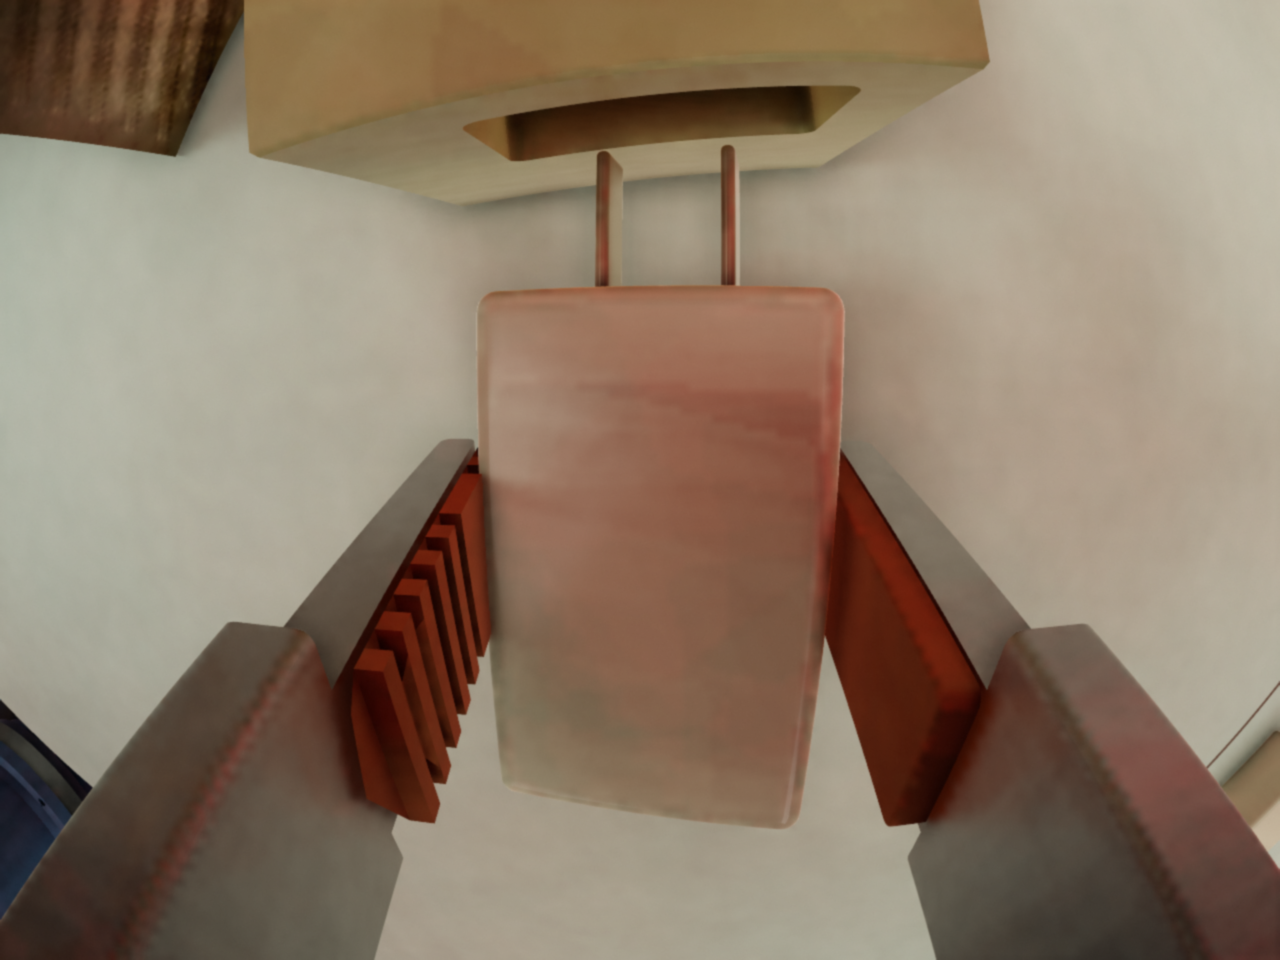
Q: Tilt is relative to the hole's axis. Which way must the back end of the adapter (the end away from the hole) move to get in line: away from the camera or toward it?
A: Away from the camera
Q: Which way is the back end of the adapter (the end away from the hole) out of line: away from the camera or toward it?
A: Toward it
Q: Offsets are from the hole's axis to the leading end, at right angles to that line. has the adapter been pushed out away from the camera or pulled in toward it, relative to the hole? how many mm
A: pushed out away from the camera, 2.9 mm
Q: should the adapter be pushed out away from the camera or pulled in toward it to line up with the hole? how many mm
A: pulled in toward the camera, 2.9 mm
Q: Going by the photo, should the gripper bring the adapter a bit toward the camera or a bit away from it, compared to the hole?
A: A bit toward the camera, 2.9 mm.
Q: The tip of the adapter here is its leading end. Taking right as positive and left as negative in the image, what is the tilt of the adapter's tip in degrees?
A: 6°
